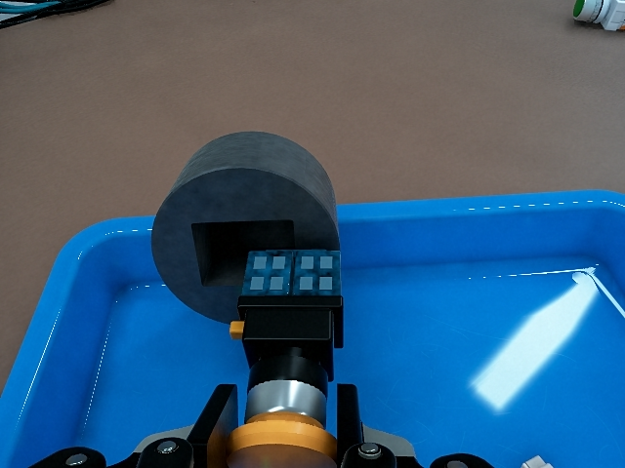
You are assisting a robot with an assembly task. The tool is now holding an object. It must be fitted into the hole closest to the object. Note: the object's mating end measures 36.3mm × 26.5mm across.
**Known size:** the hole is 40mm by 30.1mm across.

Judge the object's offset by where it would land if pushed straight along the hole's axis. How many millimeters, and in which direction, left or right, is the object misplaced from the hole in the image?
20.8 mm, right

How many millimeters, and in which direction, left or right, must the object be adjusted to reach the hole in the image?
20.8 mm, left

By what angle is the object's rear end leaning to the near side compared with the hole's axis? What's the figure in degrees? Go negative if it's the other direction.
-16.8

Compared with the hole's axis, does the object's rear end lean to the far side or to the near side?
Far side

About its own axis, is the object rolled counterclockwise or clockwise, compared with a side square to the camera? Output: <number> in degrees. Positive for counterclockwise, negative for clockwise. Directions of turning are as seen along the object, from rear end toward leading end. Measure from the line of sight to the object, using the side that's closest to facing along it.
6.8

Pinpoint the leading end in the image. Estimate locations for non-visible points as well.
[297, 262]

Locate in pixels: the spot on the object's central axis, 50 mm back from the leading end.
[288, 377]

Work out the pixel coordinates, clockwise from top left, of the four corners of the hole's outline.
[190, 223], [293, 219], [297, 283], [202, 286]

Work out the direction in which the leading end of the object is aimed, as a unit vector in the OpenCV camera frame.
[0.04, -0.72, 0.69]

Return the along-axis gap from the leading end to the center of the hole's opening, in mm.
3.1 mm

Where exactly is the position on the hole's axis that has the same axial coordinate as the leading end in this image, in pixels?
[245, 258]

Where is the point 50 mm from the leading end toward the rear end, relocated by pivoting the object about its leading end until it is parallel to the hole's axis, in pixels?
[292, 348]
